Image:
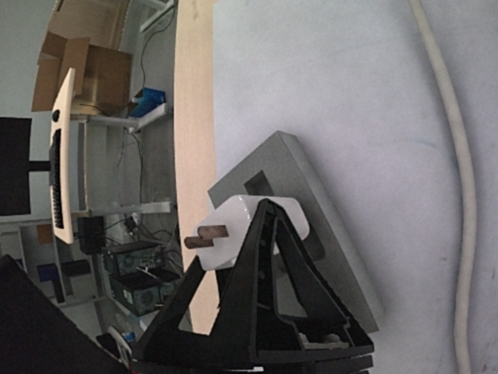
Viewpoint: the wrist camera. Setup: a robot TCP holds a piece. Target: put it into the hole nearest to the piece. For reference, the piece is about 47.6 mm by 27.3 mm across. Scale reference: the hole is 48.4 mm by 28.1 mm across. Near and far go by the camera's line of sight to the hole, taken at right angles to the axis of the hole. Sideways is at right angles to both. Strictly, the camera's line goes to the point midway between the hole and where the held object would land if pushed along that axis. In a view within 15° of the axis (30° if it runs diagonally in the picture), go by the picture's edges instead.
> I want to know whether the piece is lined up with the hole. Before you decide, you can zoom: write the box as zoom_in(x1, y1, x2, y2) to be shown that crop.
zoom_in(150, 100, 350, 300)
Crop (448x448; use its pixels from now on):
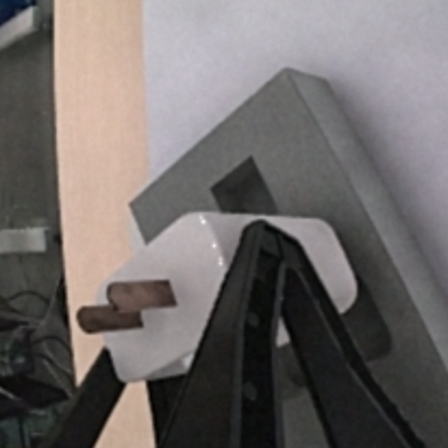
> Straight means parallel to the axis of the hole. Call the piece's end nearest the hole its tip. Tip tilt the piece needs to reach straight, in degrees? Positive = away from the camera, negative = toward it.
+1.9°
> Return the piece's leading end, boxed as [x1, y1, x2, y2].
[224, 221, 359, 354]
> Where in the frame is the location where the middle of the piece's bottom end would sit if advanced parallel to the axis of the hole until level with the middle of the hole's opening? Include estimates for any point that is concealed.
[296, 288]
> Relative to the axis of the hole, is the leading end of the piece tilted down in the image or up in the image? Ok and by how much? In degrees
down, 7.4°
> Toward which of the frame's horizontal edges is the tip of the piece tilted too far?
Toward the bottom edge
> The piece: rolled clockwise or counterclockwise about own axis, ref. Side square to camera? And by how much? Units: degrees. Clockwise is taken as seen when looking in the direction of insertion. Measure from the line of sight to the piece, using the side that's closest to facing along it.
counterclockwise, 19.9°
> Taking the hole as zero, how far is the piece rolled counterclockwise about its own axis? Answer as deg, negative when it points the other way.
0.6
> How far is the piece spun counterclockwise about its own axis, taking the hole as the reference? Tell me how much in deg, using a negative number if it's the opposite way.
0.6
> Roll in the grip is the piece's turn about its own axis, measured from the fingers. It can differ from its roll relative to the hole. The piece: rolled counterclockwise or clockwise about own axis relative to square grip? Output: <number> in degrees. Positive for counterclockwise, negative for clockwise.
-0.5
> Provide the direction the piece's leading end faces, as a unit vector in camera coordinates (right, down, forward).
[0.69, 0.07, 0.72]
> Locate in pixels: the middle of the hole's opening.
[312, 340]
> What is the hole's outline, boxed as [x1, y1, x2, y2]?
[237, 262, 400, 406]
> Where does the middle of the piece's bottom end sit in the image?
[285, 292]
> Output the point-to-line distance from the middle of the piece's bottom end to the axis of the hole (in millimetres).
16.3 mm
